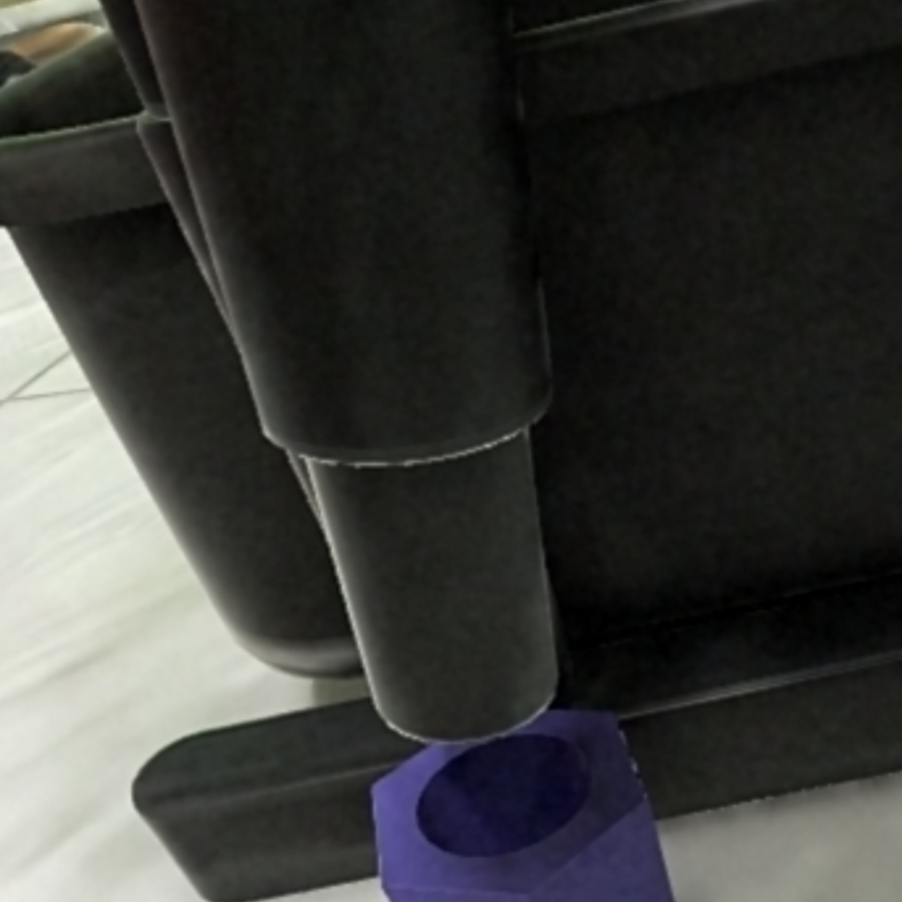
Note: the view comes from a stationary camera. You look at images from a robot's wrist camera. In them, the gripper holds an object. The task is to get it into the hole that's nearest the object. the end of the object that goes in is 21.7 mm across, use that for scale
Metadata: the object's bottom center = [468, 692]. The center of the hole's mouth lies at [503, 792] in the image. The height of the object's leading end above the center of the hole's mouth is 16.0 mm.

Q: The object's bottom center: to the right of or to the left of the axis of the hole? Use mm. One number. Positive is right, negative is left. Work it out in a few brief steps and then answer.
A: Bottom at [468, 692], hole at [503, 792]
Gap along the axis ≈ 16.0 mm
Pushed straight in, it lands at [506, 791]
Its miss has a component of 2.6 px right
Scale that way ≈ 7.77 px/mm
Offset = 2.6 / 7.77 = 0.3 mm
Answer: +0.3
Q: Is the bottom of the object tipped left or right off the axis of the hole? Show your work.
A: Bottom at [468, 692]
50 mm back along its center line: [371, 213]
If it were straight, that would be at [291, 228]
The difference has a component of 80.0 px right
At about 11.61 px/mm, that's 80.0 / 11.61 = 6.9 mm
Its back end leans asin(6.9 / 50) = 8° that way, so its bottom points left
Answer: left
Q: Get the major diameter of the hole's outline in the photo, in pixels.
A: 183 px
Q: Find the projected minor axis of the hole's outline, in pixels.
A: 112 px
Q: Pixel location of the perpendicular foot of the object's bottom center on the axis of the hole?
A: [465, 693]
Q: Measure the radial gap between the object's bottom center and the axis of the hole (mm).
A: 0.3 mm
